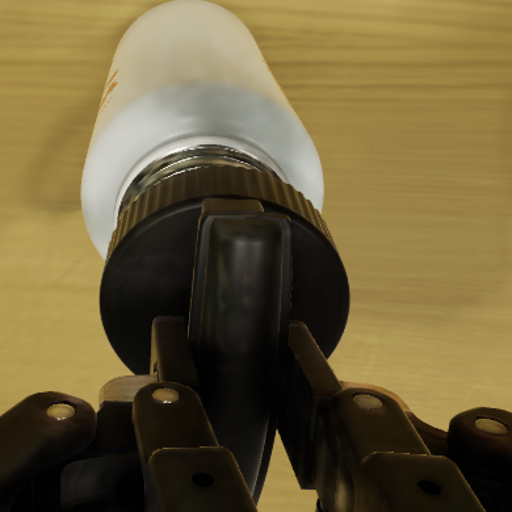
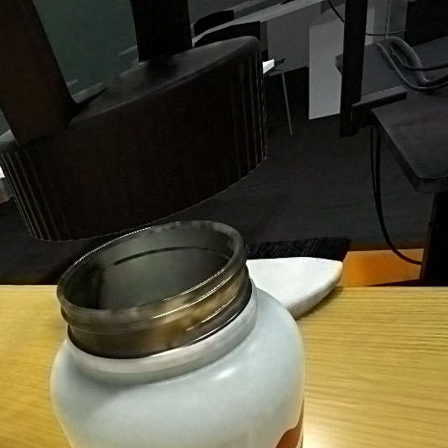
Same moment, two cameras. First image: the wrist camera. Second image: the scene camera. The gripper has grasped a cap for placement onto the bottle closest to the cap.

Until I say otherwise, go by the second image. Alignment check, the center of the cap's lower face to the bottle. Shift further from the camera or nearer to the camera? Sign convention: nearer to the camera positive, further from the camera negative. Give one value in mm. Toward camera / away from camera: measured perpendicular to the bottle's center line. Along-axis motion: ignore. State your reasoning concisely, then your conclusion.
The second image: leading end at (139, 186), bottle at (144, 260)
The first image: leading end at (218, 269), bottle at (207, 247)
Let g be the gap along the axis, d the offset away from the second image's camera, and s the offset to the right in the second image
s ≈ 3.5 mm
In the second image it looks 19.6 mm out along the axis: 0.92 g + 0.38 d - 0.01 s = 19.6
In the first image it looks 7.0 mm out along the axis: 0.47 g - 0.82 d - 0.34 s = 7.0
Solving: g = 20.6 mm, d = 1.8 mm
Answer: 1.8
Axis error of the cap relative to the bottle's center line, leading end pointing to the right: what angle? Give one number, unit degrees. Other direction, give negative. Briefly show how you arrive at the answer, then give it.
Leading end at (139, 186)
30 mm back along its center line: (107, 57)
If it were straight, that would be at (110, 56)
The difference has a component of 2.4 px to the left
At about 4.31 px/mm, that's 2.4 / 4.31 = 0.6 mm
Its rear end leans asin(0.6 / 30) = 1° that way, so its leading end points to the right
Answer: 1
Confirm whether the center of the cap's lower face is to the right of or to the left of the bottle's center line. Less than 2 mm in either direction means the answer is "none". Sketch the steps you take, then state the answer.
Leading end at (139, 186), bottle at (144, 260)
Gap along the axis ≈ 20.5 mm
Pushed straight on, it lands at (154, 255)
Its miss has a component of 11.4 px to the right
Scale that way ≈ 3.28 px/mm
Offset = 11.4 / 3.28 = 3.5 mm
Answer: right
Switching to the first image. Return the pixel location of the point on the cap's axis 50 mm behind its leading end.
(227, 372)
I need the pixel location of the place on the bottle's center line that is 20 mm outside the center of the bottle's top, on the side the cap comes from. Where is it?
(210, 277)
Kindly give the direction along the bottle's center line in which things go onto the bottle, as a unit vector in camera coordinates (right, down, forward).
[0.09, -0.45, 0.89]
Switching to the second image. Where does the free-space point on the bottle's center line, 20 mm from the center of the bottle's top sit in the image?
(128, 194)
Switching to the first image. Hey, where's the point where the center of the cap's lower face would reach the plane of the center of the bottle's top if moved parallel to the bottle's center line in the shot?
(213, 238)
